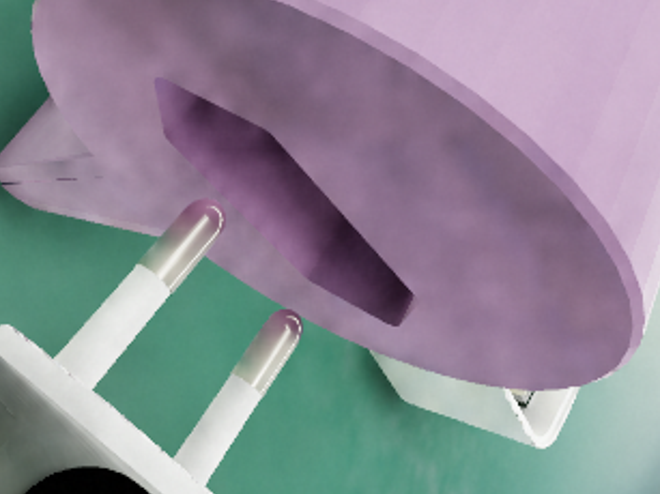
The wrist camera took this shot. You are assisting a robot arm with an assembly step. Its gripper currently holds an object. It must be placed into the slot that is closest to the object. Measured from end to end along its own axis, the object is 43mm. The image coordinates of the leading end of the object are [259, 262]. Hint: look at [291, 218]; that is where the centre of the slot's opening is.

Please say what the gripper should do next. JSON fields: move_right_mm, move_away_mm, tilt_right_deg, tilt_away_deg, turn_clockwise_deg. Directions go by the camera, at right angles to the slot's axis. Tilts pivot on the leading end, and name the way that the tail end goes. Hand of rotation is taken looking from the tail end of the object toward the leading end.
{"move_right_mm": 0.4, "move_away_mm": -8.5, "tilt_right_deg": 5, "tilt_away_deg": 1, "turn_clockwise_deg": 0}
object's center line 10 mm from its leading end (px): [197, 345]
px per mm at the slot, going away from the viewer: 4.1
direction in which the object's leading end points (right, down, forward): [0.57, -0.71, 0.42]
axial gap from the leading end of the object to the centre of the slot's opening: 0.0024 m
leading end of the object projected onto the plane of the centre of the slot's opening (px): [271, 242]
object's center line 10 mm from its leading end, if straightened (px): [204, 351]
